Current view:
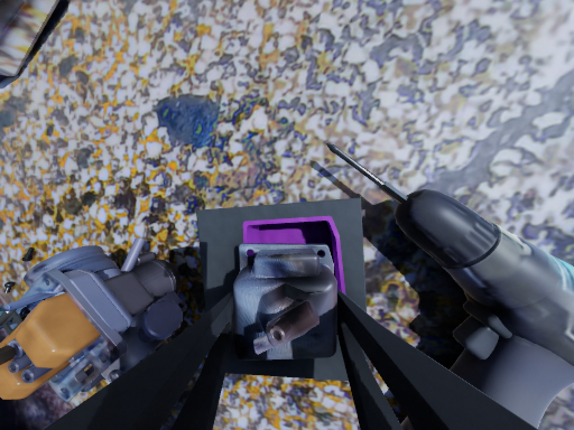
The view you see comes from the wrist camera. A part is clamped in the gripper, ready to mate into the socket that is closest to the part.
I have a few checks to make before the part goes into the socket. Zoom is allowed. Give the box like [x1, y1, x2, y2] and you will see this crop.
[170, 190, 390, 410]
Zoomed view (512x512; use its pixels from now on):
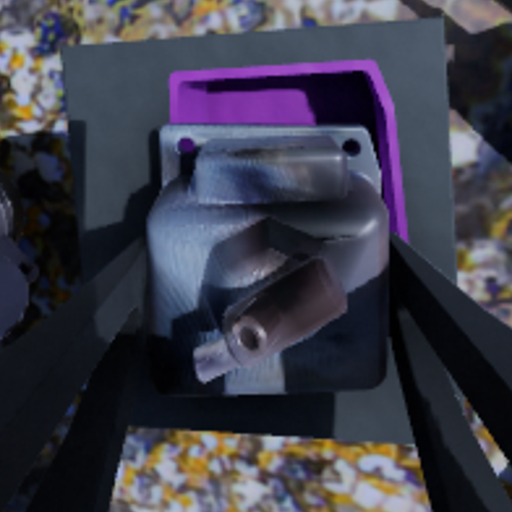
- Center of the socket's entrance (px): (287, 197)
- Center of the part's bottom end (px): (271, 246)
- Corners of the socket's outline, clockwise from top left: (173, 81), (391, 68), (406, 317), (193, 313)
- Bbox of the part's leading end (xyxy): [161, 121, 384, 367]
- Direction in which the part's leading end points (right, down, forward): [-0.01, -0.05, 1.00]
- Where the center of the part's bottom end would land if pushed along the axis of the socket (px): (274, 236)
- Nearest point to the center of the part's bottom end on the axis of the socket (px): (285, 205)
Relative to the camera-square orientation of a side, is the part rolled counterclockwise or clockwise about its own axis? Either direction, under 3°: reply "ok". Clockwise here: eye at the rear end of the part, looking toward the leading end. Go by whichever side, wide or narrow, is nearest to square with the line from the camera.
ok
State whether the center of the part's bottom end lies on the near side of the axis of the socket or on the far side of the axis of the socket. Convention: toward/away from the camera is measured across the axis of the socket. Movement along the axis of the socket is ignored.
Far side
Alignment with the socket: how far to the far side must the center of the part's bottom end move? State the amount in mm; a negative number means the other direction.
-12.1
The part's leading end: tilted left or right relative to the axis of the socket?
Left
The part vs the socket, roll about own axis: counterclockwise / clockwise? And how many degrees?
Clockwise, 5°
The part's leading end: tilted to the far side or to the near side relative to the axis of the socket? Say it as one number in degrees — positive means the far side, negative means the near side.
2
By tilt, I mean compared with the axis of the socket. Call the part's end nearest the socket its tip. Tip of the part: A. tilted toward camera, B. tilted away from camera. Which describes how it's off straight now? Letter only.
B
